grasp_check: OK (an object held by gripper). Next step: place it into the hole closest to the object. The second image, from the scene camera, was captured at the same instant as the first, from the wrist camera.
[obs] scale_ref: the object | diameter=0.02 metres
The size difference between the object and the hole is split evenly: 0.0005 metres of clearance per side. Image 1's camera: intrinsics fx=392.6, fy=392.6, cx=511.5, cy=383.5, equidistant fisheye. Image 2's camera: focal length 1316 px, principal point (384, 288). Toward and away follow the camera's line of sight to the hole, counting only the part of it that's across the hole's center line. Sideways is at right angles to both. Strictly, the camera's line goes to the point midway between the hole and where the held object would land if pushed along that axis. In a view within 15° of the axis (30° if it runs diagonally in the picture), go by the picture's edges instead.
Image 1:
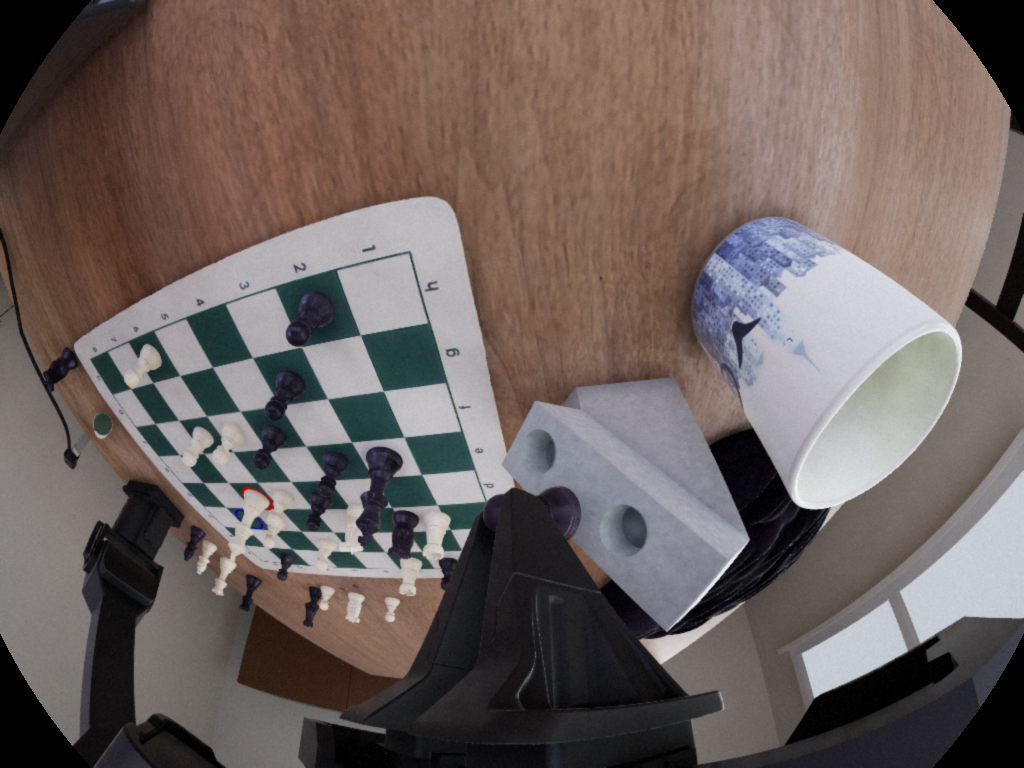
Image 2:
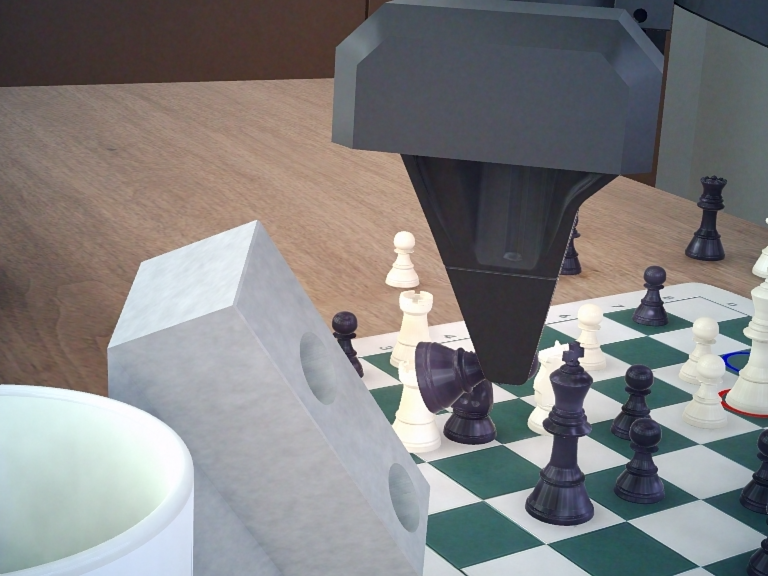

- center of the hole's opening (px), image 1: (622, 531)
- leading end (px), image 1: (558, 514)
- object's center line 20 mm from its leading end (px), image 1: (516, 514)
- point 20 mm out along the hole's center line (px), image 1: (594, 538)
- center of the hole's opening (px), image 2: (318, 368)
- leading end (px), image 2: (426, 377)
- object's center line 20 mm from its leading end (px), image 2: (496, 363)
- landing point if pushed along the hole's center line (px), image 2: (341, 403)
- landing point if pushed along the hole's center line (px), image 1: (599, 508)
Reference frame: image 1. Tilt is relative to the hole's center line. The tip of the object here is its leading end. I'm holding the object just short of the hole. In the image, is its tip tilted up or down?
Down
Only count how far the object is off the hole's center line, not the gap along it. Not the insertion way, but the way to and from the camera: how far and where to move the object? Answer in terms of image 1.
8.5 mm closer to the camera
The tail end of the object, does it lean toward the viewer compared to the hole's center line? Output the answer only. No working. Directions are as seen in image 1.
no
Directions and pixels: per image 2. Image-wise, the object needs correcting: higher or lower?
Higher
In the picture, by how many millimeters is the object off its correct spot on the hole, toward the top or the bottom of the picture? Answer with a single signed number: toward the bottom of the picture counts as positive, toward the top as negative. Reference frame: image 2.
+11.3 mm
